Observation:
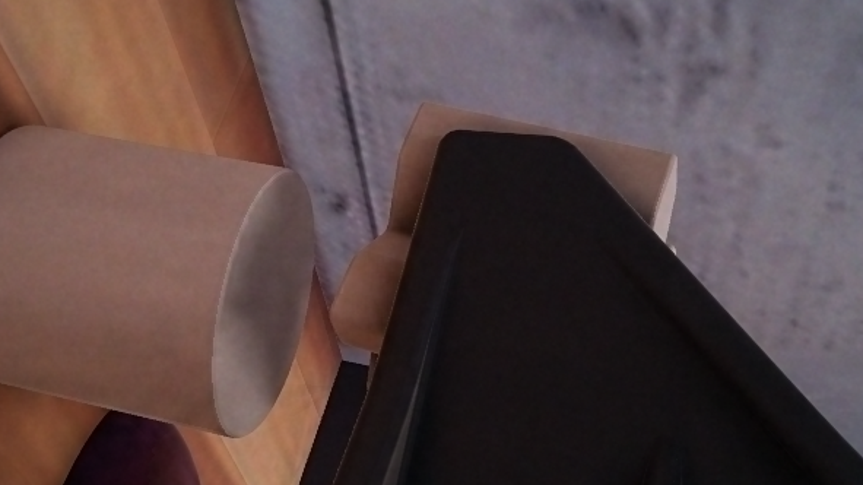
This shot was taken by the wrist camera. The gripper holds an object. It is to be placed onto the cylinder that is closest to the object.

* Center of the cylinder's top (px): [270, 304]
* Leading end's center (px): [398, 262]
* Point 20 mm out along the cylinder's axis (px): [458, 343]
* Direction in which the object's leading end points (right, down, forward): [-0.90, -0.24, 0.37]
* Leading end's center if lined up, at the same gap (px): [382, 327]
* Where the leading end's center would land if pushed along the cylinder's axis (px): [288, 241]
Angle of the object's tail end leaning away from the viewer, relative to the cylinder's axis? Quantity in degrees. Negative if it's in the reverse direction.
-6
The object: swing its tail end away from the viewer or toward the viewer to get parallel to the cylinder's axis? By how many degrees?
Away, 6°
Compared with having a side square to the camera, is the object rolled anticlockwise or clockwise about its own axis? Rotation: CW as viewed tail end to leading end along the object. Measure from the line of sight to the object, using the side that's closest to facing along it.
Clockwise
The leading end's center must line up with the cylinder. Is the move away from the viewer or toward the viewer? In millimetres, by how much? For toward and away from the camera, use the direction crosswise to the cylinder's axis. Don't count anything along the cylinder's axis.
Toward, 1.8 mm
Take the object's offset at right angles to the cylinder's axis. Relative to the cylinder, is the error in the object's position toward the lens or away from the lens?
Away from the lens
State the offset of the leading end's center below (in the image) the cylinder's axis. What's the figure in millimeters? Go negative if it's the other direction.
-6.8
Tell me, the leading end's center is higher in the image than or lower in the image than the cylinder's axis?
Higher
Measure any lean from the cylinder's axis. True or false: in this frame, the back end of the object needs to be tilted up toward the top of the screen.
True
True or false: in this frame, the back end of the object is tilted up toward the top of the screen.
False
